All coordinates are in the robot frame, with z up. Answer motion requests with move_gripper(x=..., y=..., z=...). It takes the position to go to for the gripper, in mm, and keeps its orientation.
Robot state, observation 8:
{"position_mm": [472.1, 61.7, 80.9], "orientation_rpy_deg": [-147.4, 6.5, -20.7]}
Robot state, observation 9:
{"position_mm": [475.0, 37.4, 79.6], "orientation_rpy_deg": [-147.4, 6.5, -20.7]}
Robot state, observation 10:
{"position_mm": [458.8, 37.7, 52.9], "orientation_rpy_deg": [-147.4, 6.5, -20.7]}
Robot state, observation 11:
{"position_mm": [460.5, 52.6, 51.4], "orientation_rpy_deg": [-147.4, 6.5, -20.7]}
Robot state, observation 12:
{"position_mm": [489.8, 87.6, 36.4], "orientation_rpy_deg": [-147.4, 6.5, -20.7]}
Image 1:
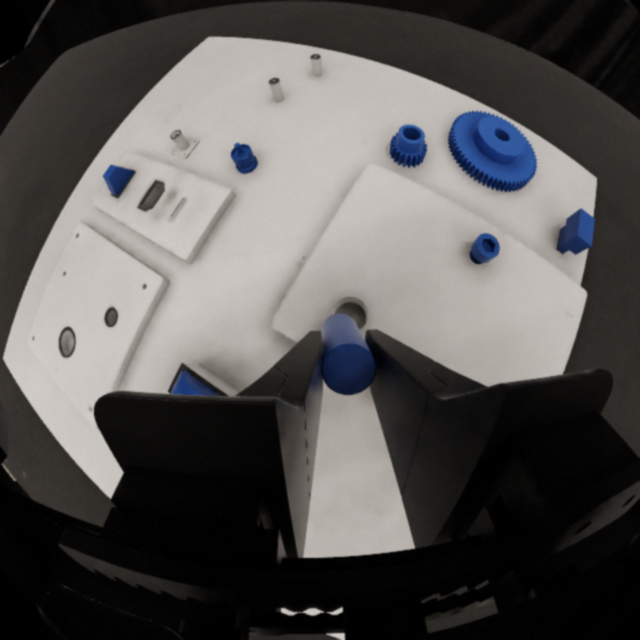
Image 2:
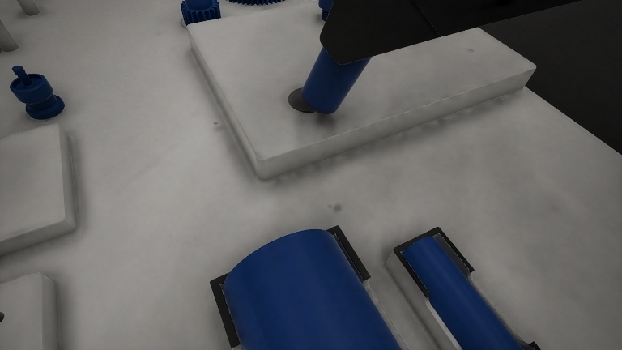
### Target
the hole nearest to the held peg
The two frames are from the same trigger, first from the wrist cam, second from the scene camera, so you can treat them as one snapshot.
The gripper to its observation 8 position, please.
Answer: move_gripper(x=472.1, y=61.7, z=80.9)
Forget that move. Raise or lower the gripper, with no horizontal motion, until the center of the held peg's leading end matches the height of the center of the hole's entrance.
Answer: move_gripper(x=489.8, y=87.6, z=29.1)
